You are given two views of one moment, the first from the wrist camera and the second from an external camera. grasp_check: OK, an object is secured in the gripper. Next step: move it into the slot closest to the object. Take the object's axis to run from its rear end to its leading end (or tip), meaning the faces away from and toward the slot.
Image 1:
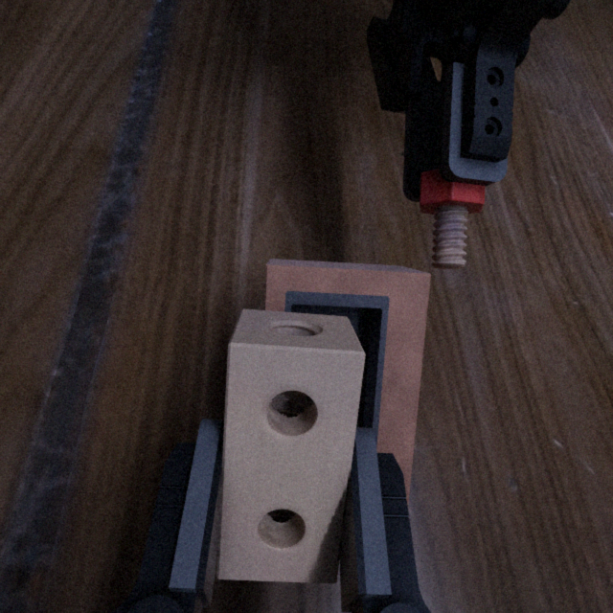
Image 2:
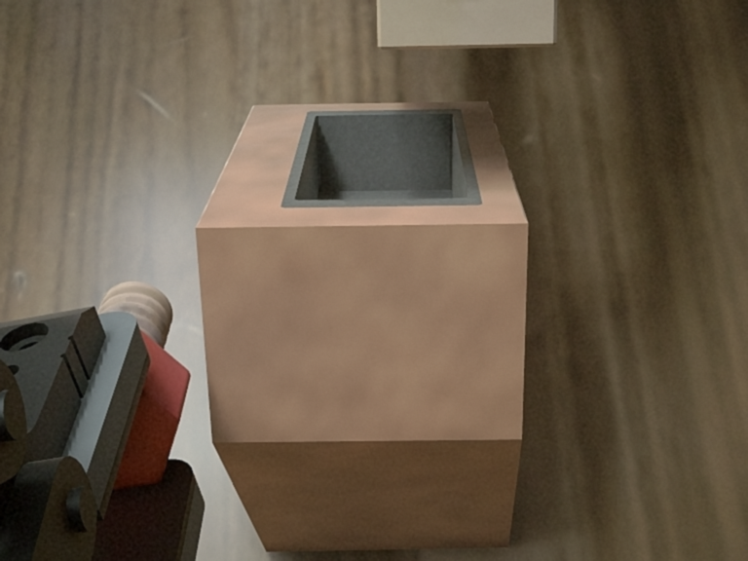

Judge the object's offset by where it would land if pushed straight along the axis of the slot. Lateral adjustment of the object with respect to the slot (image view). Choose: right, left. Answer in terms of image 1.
Right
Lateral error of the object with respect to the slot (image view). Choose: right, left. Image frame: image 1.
Left
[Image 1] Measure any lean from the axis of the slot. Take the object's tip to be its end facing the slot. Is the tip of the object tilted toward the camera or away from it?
toward
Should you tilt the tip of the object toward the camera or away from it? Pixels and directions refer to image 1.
away
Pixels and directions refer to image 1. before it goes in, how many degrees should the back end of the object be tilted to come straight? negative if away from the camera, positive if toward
+5°
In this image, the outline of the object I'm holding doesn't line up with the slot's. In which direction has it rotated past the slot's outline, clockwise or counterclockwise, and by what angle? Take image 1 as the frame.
Clockwise, 2°.
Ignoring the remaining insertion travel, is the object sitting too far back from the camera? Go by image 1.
No.
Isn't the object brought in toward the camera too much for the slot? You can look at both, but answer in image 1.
Yes
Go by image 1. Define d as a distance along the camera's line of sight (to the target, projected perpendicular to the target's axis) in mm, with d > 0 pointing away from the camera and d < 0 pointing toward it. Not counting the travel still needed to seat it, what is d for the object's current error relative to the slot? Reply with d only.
-5.3
